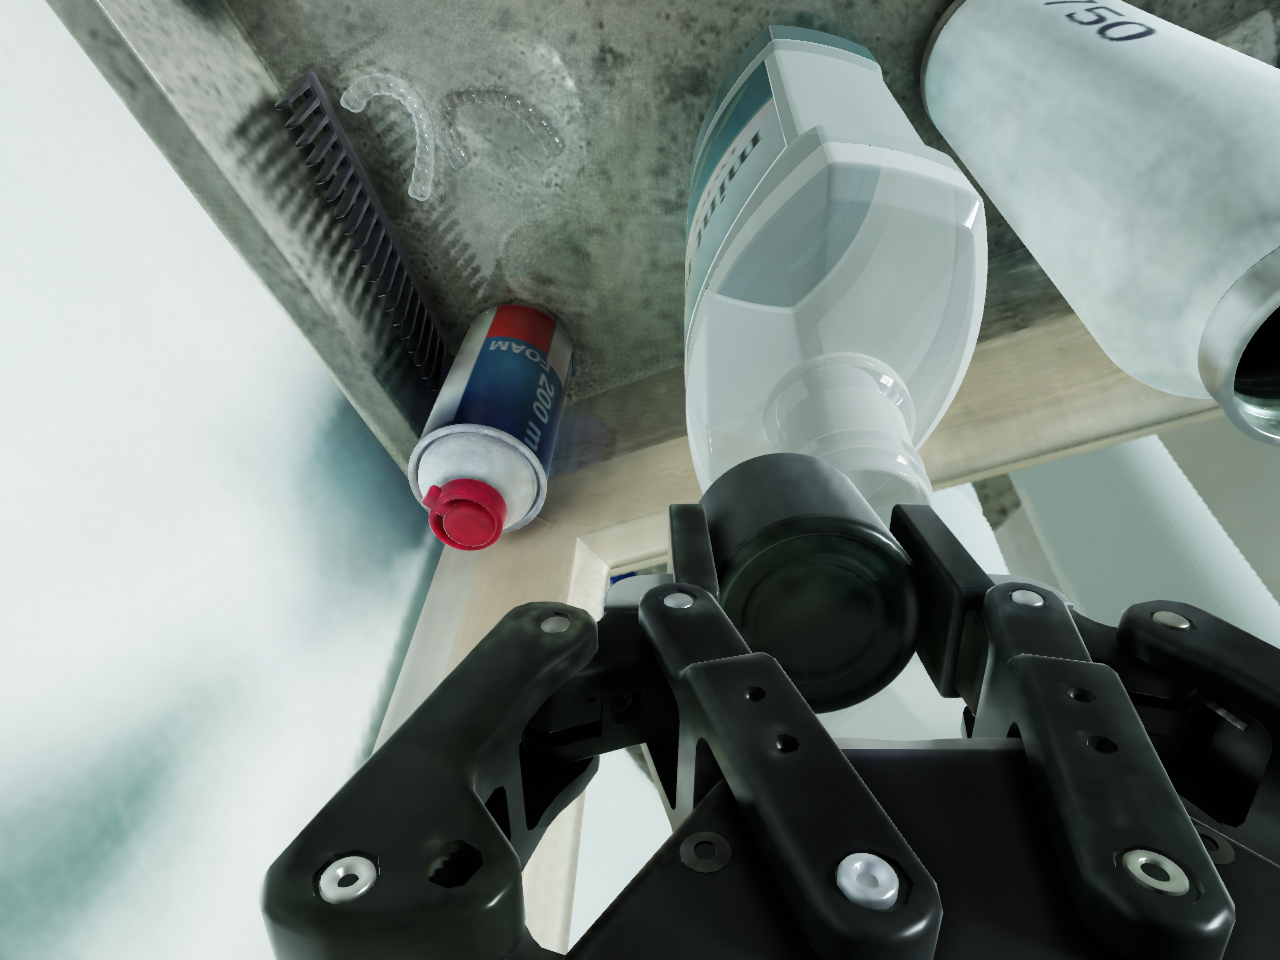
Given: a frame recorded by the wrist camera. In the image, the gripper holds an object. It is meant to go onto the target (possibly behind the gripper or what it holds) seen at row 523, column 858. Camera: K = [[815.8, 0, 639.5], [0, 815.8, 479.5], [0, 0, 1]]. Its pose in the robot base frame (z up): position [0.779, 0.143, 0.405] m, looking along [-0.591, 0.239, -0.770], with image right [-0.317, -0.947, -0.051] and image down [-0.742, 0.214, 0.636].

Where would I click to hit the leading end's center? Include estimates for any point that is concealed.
[778, 537]

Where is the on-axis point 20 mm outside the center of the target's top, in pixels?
[872, 585]

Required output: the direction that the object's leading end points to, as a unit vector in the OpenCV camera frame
[-0.01, -0.31, 0.95]

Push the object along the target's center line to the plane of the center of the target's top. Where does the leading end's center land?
[775, 514]

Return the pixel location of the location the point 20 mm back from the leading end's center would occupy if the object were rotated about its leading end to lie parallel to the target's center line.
[785, 603]

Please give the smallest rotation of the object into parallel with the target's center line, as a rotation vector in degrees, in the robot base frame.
[-10, -19, 0]

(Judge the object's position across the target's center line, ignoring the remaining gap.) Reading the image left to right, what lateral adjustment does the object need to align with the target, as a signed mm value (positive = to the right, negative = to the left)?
+18.7 mm

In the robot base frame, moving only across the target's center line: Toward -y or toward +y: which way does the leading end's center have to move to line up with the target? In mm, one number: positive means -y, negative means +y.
18.2

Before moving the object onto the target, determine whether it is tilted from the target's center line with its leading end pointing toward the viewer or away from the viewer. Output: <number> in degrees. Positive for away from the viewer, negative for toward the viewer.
20

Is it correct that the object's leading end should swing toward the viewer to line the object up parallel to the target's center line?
Yes

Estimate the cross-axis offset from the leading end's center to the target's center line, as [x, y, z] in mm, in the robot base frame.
[-8.2, -18.2, 0.0]

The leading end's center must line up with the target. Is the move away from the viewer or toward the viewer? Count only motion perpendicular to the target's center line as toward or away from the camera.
Away

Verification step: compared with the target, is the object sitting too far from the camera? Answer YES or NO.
NO
